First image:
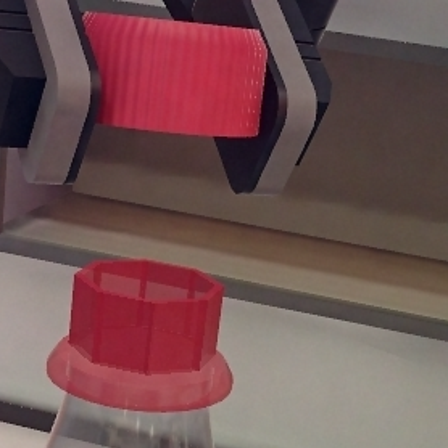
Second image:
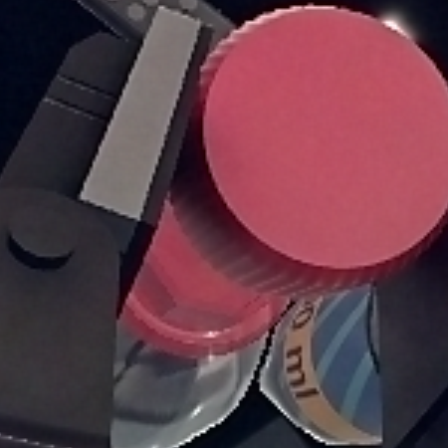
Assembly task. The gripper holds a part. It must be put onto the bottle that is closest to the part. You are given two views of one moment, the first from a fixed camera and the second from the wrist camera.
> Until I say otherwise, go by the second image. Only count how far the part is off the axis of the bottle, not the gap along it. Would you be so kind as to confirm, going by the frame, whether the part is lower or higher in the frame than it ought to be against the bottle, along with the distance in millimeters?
Higher, 1.0 mm

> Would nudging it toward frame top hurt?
Yes

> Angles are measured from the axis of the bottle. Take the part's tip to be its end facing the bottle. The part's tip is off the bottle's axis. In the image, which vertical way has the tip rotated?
Up

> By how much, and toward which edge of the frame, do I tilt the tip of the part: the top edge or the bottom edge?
5° toward the bottom edge
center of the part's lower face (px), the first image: (162, 124)
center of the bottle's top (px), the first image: (149, 280)
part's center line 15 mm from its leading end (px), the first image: (171, 27)
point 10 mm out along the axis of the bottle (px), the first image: (155, 221)
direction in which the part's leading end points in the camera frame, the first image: [-0.10, 0.96, 0.25]
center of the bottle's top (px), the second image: (225, 232)
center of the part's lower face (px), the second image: (295, 169)
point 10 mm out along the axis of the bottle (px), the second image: (245, 214)
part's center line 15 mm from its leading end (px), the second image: (335, 135)
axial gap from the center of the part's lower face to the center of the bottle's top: 26.3 mm
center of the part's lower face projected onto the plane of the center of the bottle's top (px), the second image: (235, 226)
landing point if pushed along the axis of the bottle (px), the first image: (146, 282)
